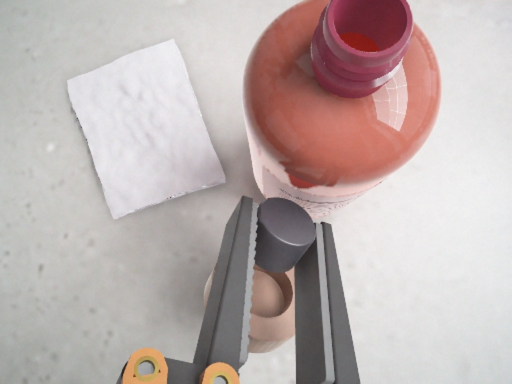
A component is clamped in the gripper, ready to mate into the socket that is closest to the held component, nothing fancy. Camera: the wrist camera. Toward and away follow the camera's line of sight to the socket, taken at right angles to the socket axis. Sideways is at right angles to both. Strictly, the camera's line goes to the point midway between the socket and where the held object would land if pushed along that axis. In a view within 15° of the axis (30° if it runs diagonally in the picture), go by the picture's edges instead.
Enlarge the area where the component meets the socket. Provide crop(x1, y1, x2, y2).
crop(180, 210, 350, 380)
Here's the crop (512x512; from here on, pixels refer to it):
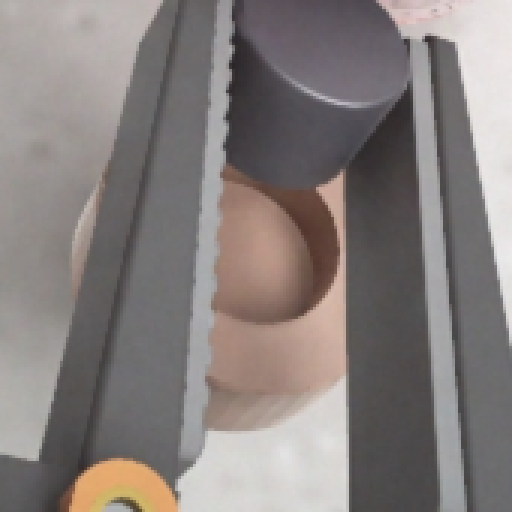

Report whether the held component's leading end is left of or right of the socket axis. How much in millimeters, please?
Left, 8.1 mm

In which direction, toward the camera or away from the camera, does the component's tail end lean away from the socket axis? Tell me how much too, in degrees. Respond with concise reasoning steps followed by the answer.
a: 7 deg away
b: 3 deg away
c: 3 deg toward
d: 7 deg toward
If it were straight, the component would be seen about 39° from end-on
It's seen about 46° from end-on
Its tail end leans 46 - 39 = 7° away from the camera, so its leading end points toward the camera
So: a

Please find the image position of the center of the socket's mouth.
[252, 231]

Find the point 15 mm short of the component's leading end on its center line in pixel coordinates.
[315, 46]

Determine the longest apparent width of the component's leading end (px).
184 px

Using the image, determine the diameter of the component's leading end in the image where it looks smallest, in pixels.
127 px

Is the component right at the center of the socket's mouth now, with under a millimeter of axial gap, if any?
No

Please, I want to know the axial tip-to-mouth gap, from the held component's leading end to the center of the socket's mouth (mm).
26.1 mm

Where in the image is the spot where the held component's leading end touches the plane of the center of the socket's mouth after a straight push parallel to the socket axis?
[212, 199]

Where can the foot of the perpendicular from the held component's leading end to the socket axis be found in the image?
[314, 148]
